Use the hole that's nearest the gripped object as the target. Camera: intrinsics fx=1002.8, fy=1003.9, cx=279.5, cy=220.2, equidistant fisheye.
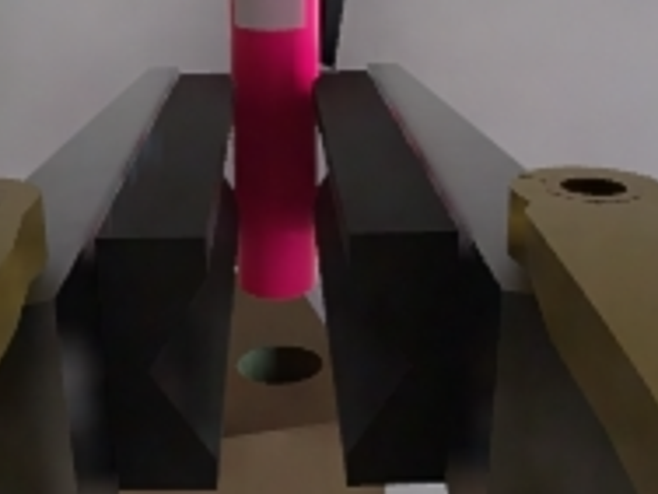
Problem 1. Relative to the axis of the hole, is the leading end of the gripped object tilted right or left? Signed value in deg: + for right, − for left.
-1
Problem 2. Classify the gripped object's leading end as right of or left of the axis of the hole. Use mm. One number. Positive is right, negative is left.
0.0
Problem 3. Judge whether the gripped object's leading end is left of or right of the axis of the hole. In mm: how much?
0.0 mm
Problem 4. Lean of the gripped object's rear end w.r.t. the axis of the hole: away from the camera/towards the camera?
Towards
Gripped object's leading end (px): (277,280)
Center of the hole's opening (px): (280,364)
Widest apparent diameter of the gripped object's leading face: 79 px
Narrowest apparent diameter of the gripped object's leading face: 37 px
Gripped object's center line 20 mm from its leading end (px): (275,145)
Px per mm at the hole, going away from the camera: 3.1
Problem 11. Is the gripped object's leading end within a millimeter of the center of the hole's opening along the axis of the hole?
No
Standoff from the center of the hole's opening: 13.9 mm
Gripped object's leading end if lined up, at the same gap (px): (277,276)
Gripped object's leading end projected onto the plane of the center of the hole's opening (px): (280,369)
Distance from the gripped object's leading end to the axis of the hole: 1.5 mm
